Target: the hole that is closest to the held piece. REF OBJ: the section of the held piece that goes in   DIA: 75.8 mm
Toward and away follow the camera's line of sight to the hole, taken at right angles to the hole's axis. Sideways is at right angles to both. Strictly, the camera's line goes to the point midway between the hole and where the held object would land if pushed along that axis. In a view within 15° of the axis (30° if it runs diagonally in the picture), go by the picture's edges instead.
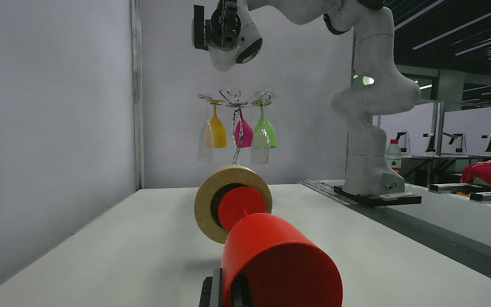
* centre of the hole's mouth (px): (234, 207)
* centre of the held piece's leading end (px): (242, 210)
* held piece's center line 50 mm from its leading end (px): (249, 224)
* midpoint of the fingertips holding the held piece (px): (225, 285)
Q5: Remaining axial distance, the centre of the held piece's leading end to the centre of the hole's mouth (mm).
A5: Hard to tell at this size: roughly 0 to 7 mm. A closer look would help.
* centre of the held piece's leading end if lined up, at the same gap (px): (235, 207)
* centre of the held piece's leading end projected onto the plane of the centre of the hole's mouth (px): (242, 209)
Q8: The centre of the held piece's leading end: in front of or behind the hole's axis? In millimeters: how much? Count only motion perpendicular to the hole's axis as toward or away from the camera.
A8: behind, 9 mm
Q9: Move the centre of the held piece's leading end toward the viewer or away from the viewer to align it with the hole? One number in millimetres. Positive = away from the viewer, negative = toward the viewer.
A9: -9
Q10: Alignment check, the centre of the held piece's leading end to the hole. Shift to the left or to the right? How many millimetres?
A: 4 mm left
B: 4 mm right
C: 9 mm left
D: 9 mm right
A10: C
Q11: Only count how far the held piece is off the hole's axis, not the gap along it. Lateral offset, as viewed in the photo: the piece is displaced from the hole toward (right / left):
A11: Right
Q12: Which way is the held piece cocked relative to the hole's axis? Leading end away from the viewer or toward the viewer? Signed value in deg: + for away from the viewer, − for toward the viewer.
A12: 1
